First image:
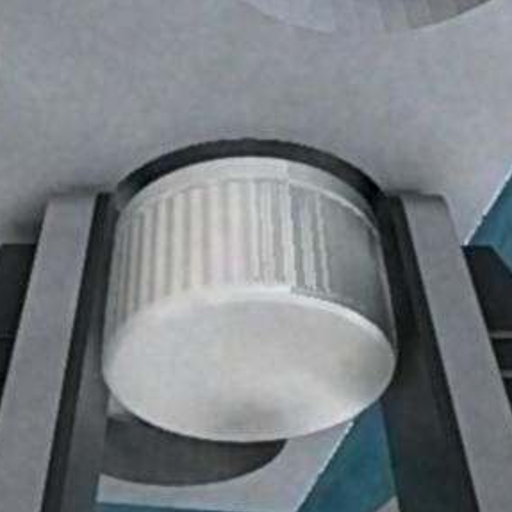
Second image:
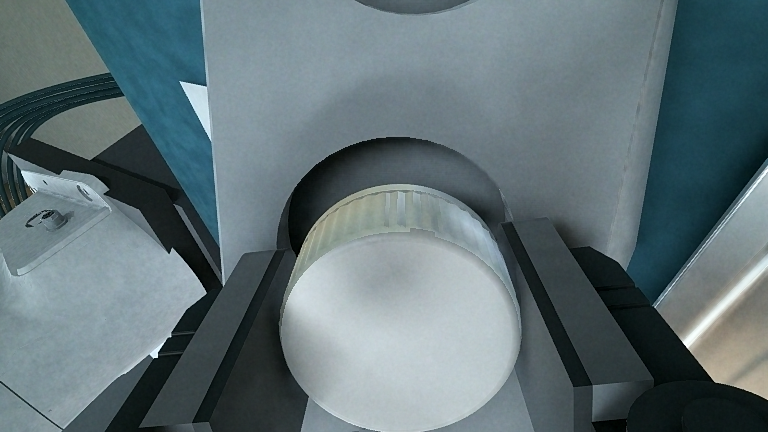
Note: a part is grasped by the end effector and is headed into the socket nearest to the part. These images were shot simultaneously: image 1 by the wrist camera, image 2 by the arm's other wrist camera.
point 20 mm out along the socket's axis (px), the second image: (396, 325)
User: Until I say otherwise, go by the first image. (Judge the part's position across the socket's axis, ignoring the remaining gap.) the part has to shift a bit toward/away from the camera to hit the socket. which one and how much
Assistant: away, 3 mm
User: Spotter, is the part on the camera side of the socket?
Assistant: Yes
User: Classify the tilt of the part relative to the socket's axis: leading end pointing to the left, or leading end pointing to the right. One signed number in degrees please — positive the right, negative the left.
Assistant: 0
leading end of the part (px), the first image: (246, 244)
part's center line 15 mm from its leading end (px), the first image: (249, 365)
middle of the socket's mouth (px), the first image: (246, 241)
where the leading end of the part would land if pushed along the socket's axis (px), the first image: (246, 225)
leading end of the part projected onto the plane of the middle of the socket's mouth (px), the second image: (399, 273)
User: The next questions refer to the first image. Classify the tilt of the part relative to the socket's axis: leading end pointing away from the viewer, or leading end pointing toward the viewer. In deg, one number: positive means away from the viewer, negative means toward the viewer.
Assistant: 0
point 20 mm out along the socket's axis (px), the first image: (248, 401)
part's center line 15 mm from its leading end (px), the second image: (399, 336)
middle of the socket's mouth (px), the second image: (396, 254)
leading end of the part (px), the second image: (399, 281)
